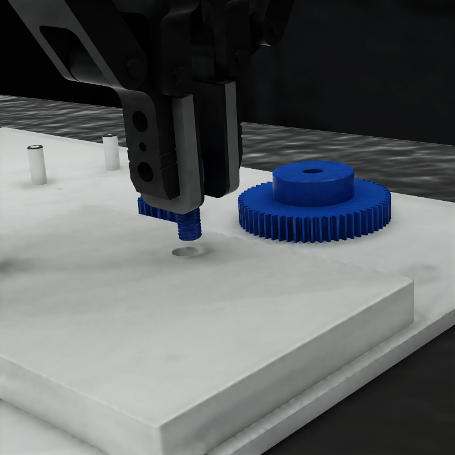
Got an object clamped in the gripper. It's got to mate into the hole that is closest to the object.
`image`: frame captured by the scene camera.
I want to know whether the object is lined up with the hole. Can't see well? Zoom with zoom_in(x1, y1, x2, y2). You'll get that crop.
zoom_in(160, 190, 260, 290)
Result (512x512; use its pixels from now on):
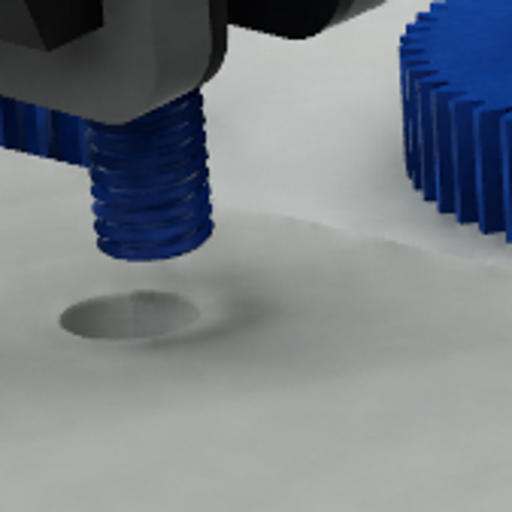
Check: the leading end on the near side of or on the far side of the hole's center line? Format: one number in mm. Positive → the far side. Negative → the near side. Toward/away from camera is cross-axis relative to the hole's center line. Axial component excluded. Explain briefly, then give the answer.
Leading end at [154, 236], hole at [130, 312]
Gap along the axis ≈ 4.3 mm
Pushed straight in, it lands at [159, 299]
Its miss has a component of 10.9 px to the far side
Scale that way ≈ 5.11 px/mm
Offset = 10.9 / 5.11 = 2.1 mm
So: +2.1
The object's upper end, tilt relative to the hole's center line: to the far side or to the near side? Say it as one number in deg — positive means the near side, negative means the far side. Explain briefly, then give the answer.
Leading end at [154, 236]
10 mm back along its center line: [142, 93]
If it were straight, that would be at [143, 88]
The difference has a component of 4.4 px to the near side
At about 4.49 px/mm, that's 4.4 / 4.49 = 1.0 mm
Its upper end leans asin(1.0 / 10) = 6° that way, so its leading end points to the far side
So: +6
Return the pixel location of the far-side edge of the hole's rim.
[128, 289]
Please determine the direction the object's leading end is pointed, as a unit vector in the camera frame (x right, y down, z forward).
[0.06, 0.91, 0.40]
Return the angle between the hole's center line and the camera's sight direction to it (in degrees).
71
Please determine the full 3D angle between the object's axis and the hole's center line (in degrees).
6
